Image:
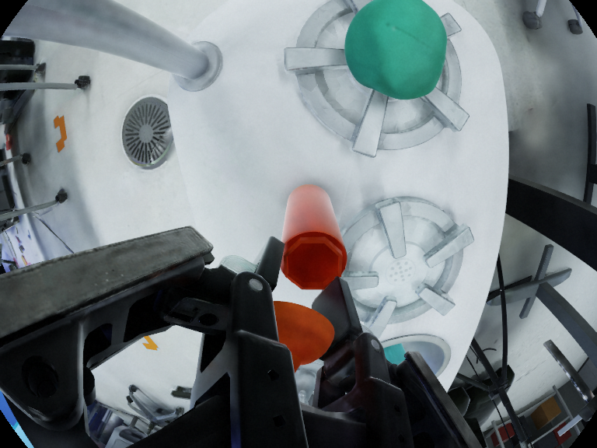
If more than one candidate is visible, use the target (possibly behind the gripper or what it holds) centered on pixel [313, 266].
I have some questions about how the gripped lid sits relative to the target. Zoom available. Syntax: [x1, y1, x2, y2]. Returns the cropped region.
[150, 210, 330, 390]
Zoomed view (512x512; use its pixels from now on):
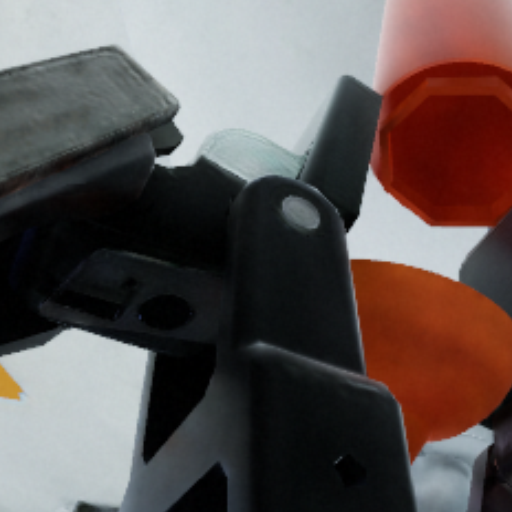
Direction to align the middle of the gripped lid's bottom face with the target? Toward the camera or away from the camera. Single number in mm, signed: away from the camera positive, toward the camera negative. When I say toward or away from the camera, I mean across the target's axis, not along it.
-8.9
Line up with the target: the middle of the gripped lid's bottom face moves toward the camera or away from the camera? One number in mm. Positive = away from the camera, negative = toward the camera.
-8.9
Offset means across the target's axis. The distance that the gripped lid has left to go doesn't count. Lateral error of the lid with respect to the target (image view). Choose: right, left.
Left
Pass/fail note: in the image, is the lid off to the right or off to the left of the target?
Off to the left
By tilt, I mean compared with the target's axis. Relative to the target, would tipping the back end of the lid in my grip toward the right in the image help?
Yes
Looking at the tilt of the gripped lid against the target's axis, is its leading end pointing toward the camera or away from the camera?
Toward
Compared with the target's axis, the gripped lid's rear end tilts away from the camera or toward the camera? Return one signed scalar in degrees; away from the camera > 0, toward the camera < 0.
12
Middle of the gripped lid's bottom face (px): (393, 336)
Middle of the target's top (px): (462, 161)
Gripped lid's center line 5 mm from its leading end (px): (385, 367)
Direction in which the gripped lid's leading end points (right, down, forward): [0.18, -0.53, 0.83]
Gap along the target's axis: 32.9 mm
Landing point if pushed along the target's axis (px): (413, 200)
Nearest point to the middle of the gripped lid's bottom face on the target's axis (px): (457, 295)
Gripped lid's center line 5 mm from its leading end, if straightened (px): (389, 363)
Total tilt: 13°
